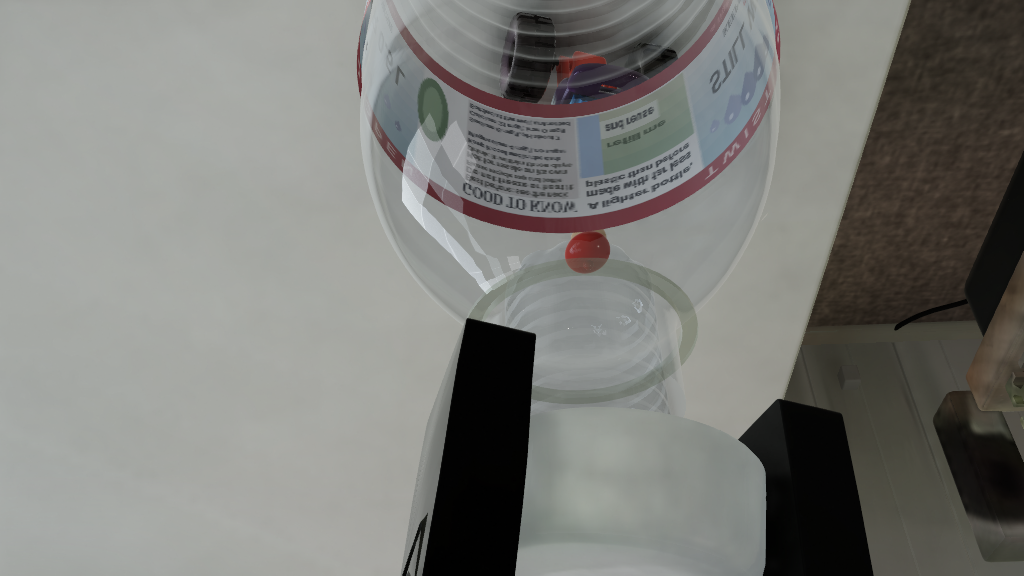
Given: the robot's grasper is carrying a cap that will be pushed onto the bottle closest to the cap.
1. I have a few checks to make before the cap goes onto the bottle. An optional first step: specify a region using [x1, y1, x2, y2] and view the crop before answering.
[390, 156, 810, 576]
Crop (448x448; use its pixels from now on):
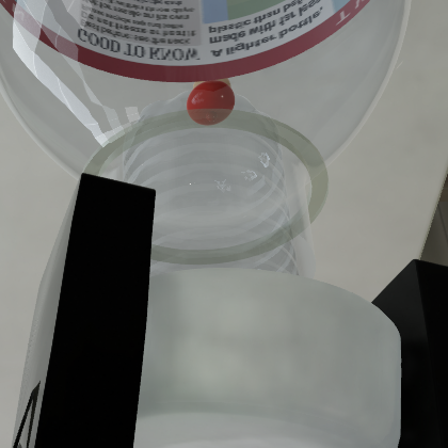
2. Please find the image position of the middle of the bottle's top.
[208, 274]
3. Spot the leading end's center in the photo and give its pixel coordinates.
[247, 330]
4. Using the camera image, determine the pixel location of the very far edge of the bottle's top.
[213, 327]
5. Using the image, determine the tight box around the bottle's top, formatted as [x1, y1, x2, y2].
[102, 211, 317, 326]
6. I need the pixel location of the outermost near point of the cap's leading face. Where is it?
[242, 265]
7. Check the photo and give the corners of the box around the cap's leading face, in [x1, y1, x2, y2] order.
[102, 265, 400, 380]
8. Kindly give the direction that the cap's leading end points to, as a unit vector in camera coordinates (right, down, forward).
[0.13, -0.83, 0.54]
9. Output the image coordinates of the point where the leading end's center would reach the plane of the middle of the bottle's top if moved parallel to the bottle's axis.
[241, 260]
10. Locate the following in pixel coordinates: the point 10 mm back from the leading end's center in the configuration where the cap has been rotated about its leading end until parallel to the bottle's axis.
[257, 429]
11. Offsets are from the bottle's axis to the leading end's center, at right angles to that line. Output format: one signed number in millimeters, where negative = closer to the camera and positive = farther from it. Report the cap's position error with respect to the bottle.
-2
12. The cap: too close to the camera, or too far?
Too close
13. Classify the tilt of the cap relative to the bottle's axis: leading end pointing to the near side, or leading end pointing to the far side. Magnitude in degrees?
7 deg to the near side
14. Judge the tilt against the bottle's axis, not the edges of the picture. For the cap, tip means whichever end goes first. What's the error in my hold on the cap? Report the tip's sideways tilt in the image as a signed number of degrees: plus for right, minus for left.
8°
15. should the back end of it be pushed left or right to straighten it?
right
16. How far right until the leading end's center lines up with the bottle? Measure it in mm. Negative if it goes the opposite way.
-4
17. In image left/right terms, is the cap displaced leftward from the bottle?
No
